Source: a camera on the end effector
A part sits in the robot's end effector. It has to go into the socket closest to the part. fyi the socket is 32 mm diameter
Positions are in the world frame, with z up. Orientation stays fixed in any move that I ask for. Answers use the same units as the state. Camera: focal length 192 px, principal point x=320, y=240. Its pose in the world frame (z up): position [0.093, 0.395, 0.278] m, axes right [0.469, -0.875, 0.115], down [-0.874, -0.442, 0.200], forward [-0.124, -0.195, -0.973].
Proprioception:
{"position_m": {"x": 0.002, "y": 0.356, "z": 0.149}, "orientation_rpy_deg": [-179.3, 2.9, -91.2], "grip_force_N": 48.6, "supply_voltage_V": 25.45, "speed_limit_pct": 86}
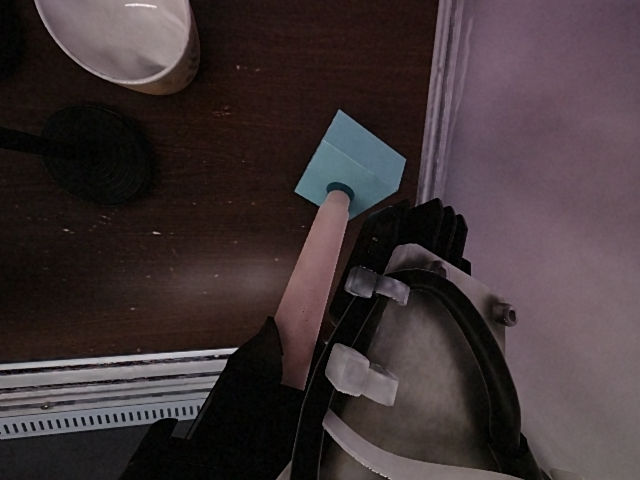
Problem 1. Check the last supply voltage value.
25.45 V
